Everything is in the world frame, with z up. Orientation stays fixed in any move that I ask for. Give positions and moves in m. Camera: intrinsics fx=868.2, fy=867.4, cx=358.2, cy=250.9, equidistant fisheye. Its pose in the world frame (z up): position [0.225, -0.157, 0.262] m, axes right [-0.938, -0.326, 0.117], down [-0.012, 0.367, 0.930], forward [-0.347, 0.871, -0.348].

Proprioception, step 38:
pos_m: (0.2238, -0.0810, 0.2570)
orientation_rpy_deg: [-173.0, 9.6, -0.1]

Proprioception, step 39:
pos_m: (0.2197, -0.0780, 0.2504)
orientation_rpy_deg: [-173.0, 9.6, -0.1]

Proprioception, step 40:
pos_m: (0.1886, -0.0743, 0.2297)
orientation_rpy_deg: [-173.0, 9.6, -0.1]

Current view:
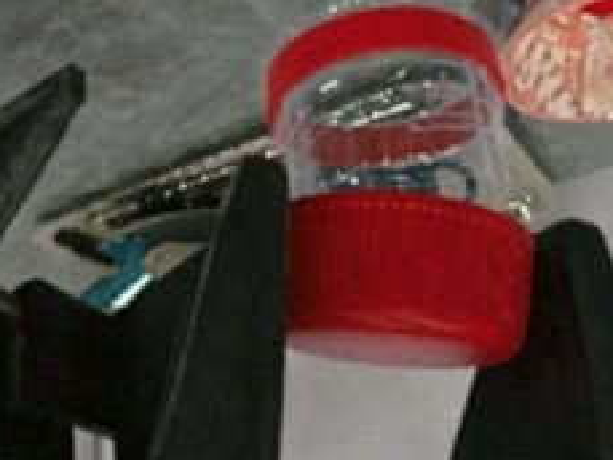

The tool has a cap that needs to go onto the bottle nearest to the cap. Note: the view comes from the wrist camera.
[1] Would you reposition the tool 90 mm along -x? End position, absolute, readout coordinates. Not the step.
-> (0.0986, -0.0743, 0.2297)
